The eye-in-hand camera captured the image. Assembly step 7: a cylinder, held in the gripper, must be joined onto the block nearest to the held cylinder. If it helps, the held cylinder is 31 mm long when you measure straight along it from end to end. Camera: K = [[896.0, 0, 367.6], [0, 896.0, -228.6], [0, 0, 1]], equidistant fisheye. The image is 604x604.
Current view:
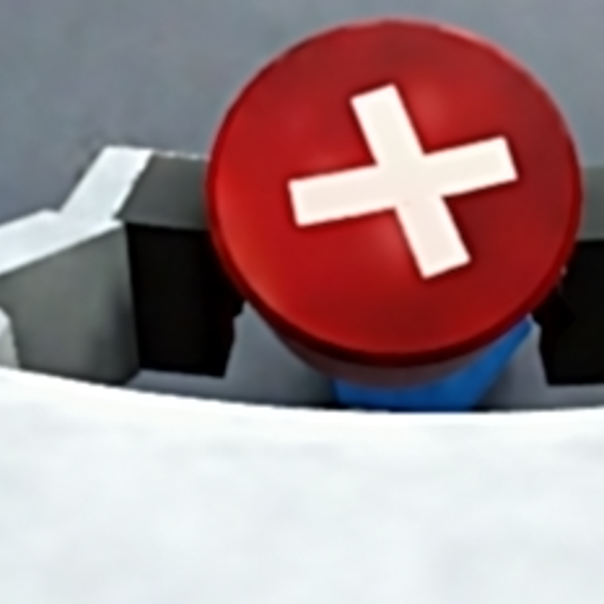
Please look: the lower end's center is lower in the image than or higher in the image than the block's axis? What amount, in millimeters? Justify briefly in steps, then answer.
Lower end at [388, 257], block at [415, 315]
Gap along the axis ≈ 28.7 mm
Pushed straight on, it lands at [399, 298]
Its miss has a component of 17.4 px toward the top of the picture
Scale that way ≈ 6.7 px/mm
Offset = 17.4 / 6.7 = 2.6 mm
Answer: higher, 2.6 mm
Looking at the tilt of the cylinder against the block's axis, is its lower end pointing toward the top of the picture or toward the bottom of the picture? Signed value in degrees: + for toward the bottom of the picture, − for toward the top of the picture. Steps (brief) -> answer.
Lower end at [388, 257]
30 mm back along its center line: [394, 182]
If it were straight, that would be at [370, 182]
The difference has a component of 0.2 px toward the top of the picture
At about 11.42 px/mm, that's 0.2 / 11.42 = 0.0 mm
Its rear end leans asin(0.0 / 30) = 0° that way
Answer: 0
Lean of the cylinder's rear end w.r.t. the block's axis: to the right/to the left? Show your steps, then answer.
Lower end at [388, 257]
30 mm back along its center line: [394, 182]
If it were straight, that would be at [370, 182]
The difference has a component of 24.6 px to the right
At about 12.35 px/mm, that's 24.6 / 12.35 = 2.0 mm
Its rear end leans asin(2.0 / 30) = 4° that way, so its lower end points to the left
Answer: right
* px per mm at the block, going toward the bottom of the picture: 6.7
